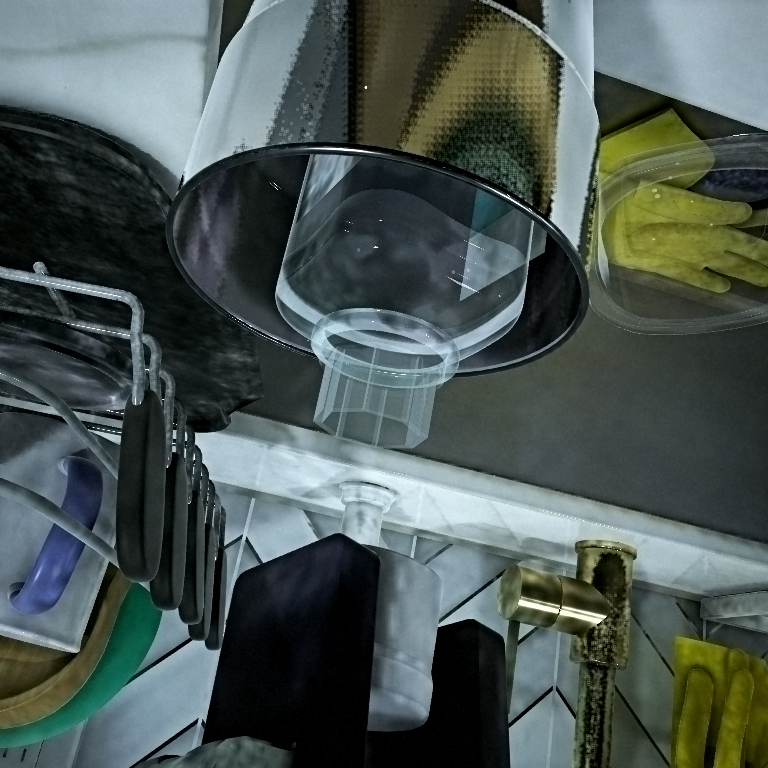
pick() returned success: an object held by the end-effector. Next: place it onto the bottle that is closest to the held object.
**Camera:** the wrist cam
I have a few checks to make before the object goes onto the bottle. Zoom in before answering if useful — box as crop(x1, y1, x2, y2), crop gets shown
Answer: crop(220, 370, 550, 700)
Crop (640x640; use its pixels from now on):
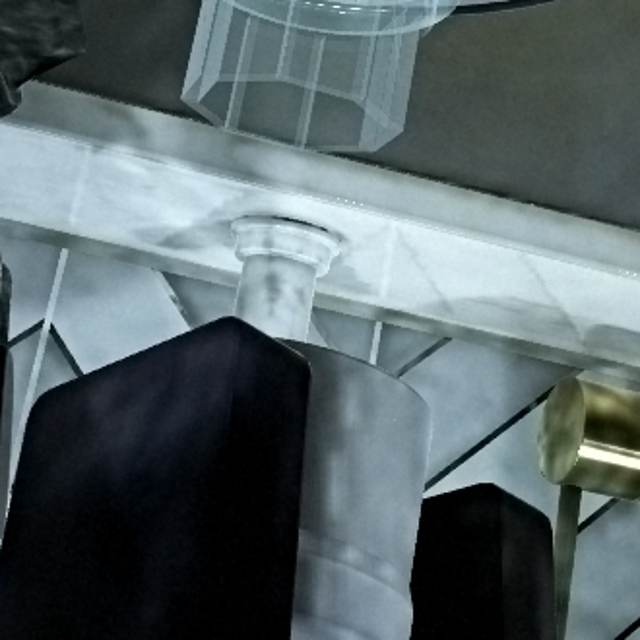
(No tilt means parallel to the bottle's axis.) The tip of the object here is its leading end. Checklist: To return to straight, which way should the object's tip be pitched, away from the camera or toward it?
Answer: The tip should be pitched 12.0° toward the camera.
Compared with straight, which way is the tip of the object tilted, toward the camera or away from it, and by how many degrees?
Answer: Away from the camera, 12.0°
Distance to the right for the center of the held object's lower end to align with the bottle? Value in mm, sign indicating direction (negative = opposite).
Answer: -3
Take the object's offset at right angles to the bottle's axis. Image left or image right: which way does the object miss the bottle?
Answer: Image right
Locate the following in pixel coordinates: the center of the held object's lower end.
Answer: (281, 398)
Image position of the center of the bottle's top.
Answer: (290, 115)
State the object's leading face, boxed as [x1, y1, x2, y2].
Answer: [131, 331, 433, 456]
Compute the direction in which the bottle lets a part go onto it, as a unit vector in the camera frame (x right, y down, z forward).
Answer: [0.17, -0.91, 0.38]
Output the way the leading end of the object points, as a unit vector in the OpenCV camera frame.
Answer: [0.16, -0.81, 0.57]
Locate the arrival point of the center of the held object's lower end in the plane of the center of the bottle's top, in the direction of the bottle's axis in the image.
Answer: (330, 124)
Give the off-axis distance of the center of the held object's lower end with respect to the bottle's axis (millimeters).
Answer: 3 mm
